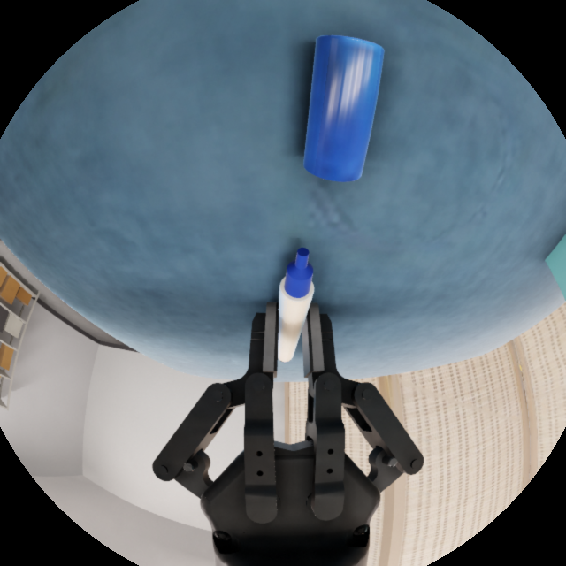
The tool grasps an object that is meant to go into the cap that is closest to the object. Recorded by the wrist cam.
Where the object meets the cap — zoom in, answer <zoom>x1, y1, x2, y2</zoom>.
<zoom>190, 140, 380, 330</zoom>
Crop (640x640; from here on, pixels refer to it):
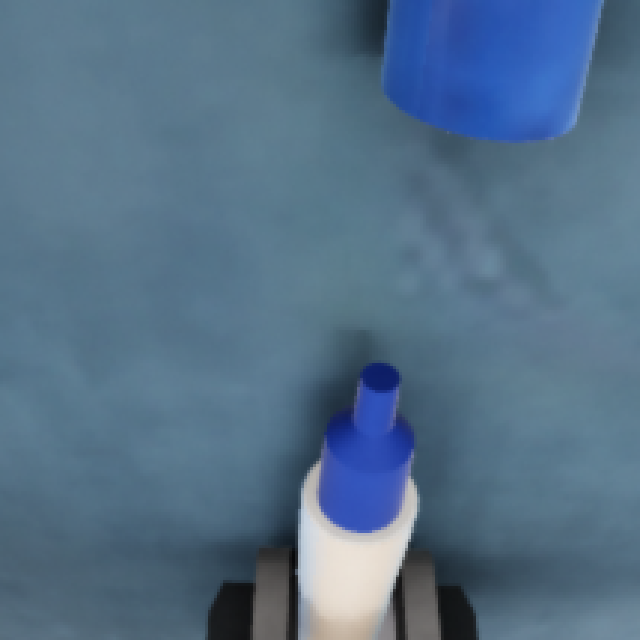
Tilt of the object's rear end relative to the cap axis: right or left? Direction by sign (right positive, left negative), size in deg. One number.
-1
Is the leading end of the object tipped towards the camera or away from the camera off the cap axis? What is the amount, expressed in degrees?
0°
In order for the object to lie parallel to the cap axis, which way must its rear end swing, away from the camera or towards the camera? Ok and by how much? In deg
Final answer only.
0°
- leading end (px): x=380, y=377
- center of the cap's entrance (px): x=479, y=94
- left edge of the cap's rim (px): x=387, y=79
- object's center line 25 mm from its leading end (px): x=358, y=507
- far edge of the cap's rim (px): x=481, y=60
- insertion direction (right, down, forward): [0.02, -0.56, -0.83]
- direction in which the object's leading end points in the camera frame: [0.04, -0.55, -0.83]
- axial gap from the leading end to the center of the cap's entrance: 0.0319 m
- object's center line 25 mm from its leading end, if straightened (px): x=362, y=508
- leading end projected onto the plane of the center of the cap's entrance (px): x=417, y=84
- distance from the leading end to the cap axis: 0.0045 m
